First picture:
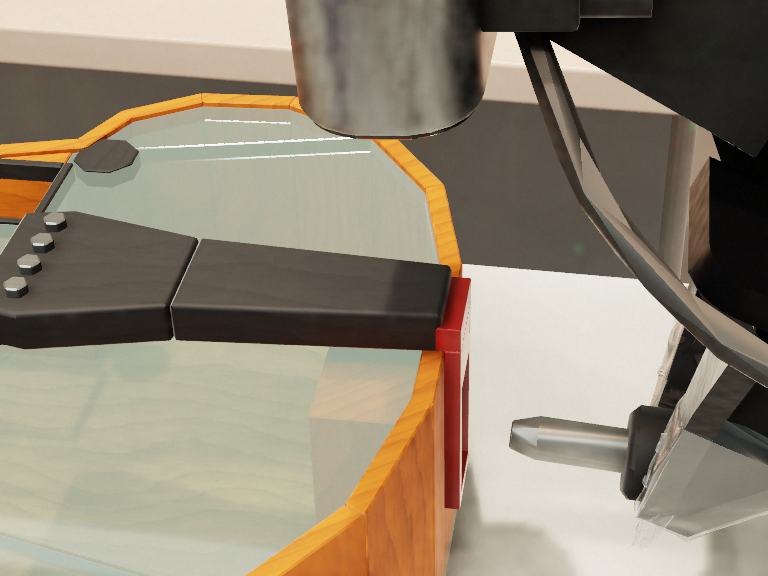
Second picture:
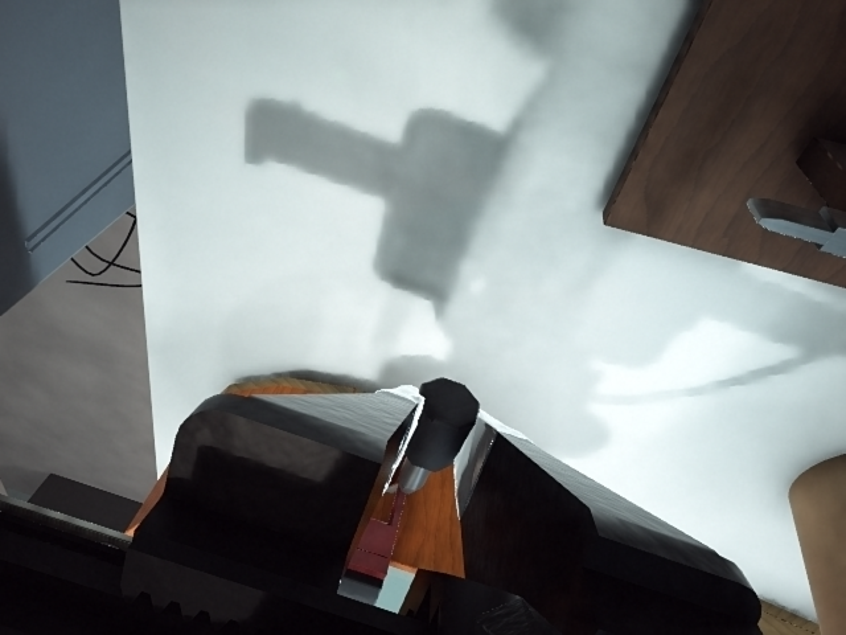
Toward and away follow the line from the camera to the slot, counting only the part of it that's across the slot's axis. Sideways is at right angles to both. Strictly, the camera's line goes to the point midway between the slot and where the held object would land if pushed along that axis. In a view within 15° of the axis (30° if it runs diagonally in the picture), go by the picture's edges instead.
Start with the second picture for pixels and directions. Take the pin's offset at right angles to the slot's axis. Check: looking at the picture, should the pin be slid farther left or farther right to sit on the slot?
Farther left
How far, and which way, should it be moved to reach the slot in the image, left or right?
7.1 mm left
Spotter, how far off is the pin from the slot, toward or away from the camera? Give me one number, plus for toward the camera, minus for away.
+2.5 mm
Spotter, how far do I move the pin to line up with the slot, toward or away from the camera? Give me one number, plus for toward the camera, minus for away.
-2.5 mm
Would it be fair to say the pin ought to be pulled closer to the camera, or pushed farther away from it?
pushed
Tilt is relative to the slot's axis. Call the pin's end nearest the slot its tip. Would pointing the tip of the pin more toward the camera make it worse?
Yes
